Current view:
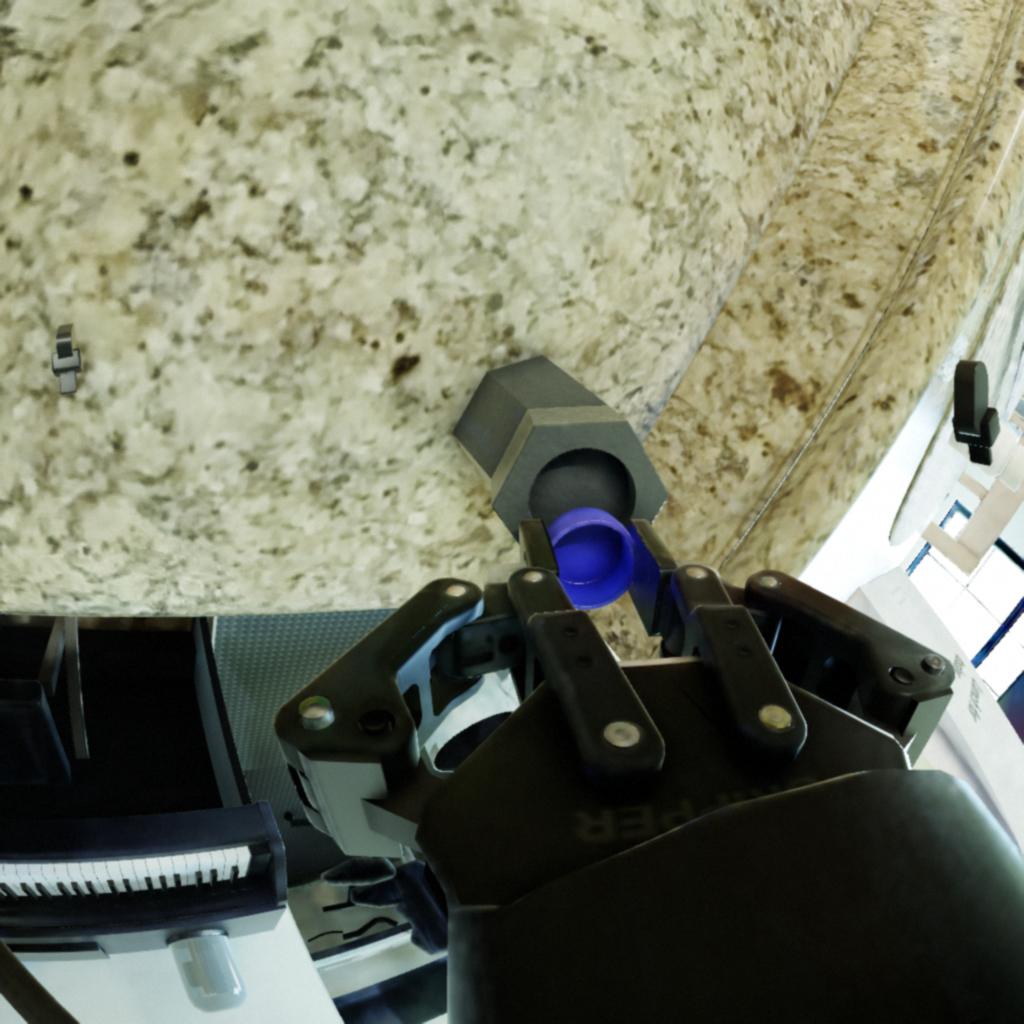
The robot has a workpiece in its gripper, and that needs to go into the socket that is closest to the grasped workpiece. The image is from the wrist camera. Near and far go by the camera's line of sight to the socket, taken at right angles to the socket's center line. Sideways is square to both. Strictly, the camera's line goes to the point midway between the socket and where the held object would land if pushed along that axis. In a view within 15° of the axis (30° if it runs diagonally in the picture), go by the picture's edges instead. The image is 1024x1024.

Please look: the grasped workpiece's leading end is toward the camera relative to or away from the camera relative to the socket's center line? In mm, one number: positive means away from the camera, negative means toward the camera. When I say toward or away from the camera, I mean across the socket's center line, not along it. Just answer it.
13
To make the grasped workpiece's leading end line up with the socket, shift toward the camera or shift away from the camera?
Toward
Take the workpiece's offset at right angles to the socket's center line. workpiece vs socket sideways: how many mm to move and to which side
6 mm, right
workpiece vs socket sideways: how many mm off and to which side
6 mm, left
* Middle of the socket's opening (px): [583, 501]
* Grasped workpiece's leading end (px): [582, 546]
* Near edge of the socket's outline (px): [562, 452]
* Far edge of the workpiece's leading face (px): [597, 581]
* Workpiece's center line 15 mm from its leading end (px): [591, 565]
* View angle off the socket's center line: 22°
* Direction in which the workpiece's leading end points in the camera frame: [-0.05, -0.31, 0.95]
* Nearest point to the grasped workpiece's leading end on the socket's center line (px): [585, 505]
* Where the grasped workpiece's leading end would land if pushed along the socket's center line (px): [580, 541]
